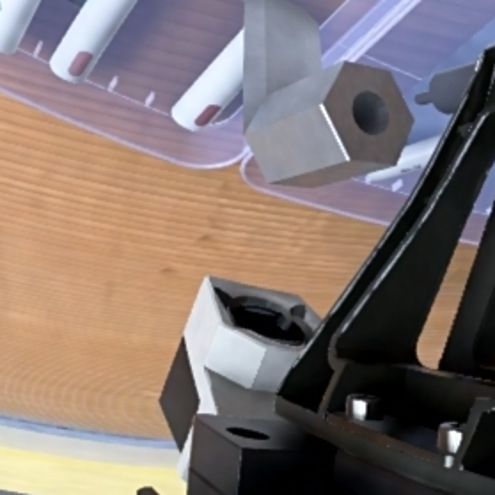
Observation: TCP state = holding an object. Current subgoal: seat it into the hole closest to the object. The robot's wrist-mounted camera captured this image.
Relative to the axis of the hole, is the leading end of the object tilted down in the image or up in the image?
Up

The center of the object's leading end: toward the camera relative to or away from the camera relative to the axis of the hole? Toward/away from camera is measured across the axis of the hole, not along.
Away

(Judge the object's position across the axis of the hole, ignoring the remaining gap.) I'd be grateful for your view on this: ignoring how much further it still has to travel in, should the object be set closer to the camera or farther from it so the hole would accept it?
closer
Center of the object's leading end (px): [416, 99]
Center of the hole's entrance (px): [370, 113]
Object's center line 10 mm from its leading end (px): [447, 92]
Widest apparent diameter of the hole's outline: 46 px
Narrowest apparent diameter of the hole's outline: 34 px
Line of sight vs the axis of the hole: 41°
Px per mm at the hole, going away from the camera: 3.3
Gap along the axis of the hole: 13 mm
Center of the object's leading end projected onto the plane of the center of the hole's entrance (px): [378, 114]
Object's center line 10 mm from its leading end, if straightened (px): [447, 87]
